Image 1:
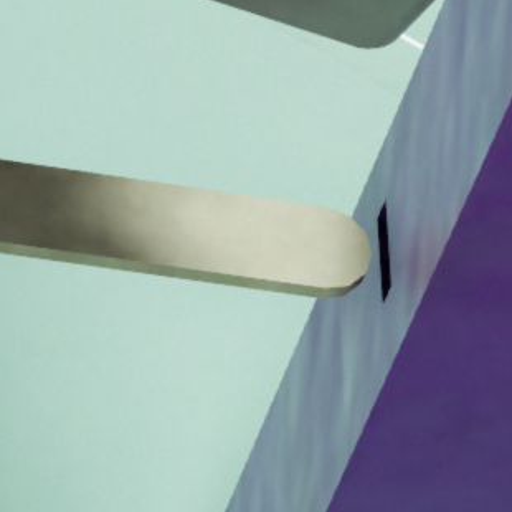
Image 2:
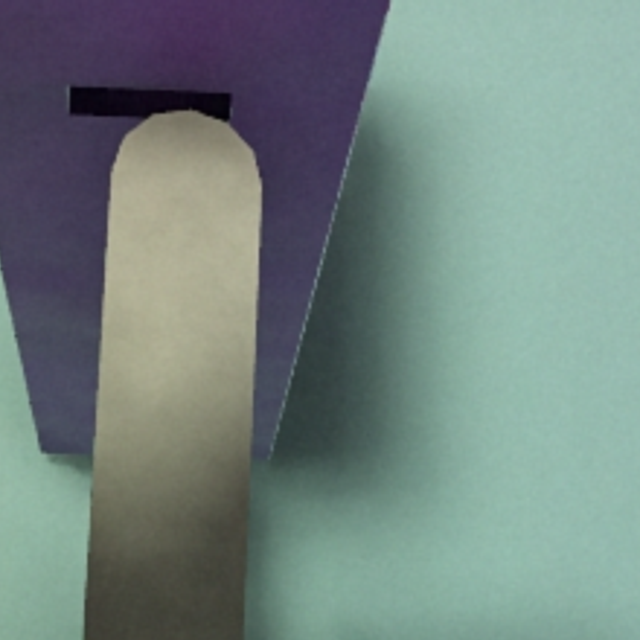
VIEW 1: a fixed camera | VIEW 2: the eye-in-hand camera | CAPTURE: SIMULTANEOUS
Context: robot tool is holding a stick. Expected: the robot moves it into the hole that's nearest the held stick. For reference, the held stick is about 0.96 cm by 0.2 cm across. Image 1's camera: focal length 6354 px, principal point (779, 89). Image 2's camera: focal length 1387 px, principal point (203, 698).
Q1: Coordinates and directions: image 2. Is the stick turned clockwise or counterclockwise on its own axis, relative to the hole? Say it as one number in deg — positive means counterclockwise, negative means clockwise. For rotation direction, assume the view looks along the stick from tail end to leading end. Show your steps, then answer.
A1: Across its leading end, its midline runs from (139, 113) to (238, 124)
Matched to the hole, that would run from (138, 115) to (239, 122)
So it's rolled about 5° clockwise
So: -5

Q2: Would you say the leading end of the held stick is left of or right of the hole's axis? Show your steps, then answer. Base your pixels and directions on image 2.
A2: Leading end at (189, 118), hole at (149, 104)
Gap along the axis ≈ 2.2 mm
Pushed straight in, it lands at (189, 88)
Its miss has a component of 40.1 px right
Scale that way ≈ 15.18 px/mm
Offset = 40.1 / 15.18 = 2.6 mm
So: right

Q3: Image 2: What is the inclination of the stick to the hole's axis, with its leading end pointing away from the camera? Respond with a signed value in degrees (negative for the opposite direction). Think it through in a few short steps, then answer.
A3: Leading end at (189, 118)
30 mm back along its center line: (166, 564)
If it were straight, that would be at (177, 566)
The difference has a component of 1.5 px towards the camera
At about 4.24 px/mm, that's 1.5 / 4.24 = 0.4 mm
Its tail end leans asin(0.4 / 30) = 1° that way, so its leading end points away from the camera
So: 1

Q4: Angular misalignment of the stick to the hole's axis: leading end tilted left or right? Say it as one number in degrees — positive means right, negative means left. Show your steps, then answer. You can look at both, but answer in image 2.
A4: Leading end at (189, 118)
30 mm back along its center line: (166, 564)
If it were straight, that would be at (177, 566)
The difference has a component of 11.6 px left
At about 16.33 px/mm, that's 11.6 / 16.33 = 0.7 mm
Its tail end leans asin(0.7 / 30) = 1° that way, so its leading end points right
So: 1

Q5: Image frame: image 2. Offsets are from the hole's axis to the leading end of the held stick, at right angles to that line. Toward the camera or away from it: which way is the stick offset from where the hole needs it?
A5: Toward

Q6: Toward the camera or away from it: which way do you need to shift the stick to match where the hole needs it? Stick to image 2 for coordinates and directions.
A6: Away
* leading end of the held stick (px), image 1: (369, 259)
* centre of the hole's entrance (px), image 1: (384, 251)
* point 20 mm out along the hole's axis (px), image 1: (189, 229)
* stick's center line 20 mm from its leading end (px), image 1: (173, 230)
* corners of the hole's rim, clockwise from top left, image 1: (385, 198), (391, 286), (382, 305), (377, 218)
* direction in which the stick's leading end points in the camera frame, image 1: [0.95, 0.15, 0.29]
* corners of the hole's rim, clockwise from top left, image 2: (65, 85), (232, 93), (229, 121), (68, 114)
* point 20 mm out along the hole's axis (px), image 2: (140, 389)
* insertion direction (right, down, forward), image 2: [0.02, -0.99, 0.17]
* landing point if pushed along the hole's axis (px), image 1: (390, 261)
